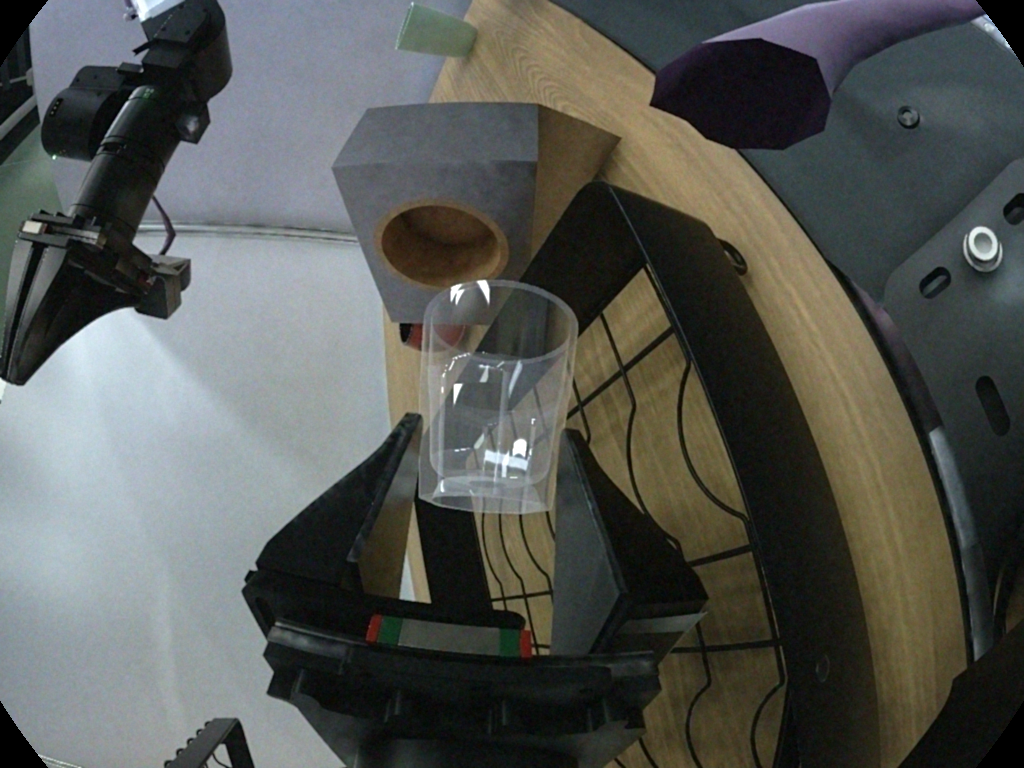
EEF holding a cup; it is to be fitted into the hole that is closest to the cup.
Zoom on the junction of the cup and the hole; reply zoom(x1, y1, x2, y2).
zoom(150, 60, 690, 600)
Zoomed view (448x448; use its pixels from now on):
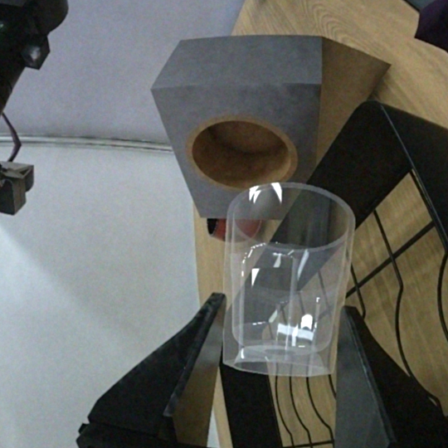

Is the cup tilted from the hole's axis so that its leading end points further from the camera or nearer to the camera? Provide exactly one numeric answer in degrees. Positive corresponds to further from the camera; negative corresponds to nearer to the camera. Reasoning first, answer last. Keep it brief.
Leading end at (290, 222)
50 mm back along its center line: (282, 318)
If it were straight, that would be at (283, 318)
The difference has a component of 0.4 px further from the camera
At about 0.69 px/mm, that's 0.4 / 0.69 = 0.6 mm
Its back end leans asin(0.6 / 50) = 1° that way, so its leading end points nearer to the camera
Answer: -1

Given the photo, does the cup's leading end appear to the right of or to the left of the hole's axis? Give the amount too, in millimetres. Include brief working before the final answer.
Leading end at (290, 222), hole at (240, 158)
Gap along the axis ≈ 59.8 mm
Pushed straight in, it lands at (297, 140)
Its miss has a component of 53.4 px to the right
Scale that way ≈ 1.6 px/mm
Offset = 53.4 / 1.6 = 33.4 mm
Answer: Right, 33.4 mm

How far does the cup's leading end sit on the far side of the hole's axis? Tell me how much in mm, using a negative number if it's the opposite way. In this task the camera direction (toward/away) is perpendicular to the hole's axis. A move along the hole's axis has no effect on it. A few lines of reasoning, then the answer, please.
Leading end at (290, 222), hole at (240, 158)
Gap along the axis ≈ 59.8 mm
Pushed straight in, it lands at (297, 140)
Its miss has a component of 25.8 px nearer to the camera
Scale that way ≈ 1.1 px/mm
Offset = 25.8 / 1.1 = 23.5 mm
Answer: -23.5

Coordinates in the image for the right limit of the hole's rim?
(290, 164)

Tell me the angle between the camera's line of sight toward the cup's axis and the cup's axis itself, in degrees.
58°

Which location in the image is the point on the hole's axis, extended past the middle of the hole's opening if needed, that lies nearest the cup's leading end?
(225, 236)

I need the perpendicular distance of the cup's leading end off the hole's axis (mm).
40.8 mm
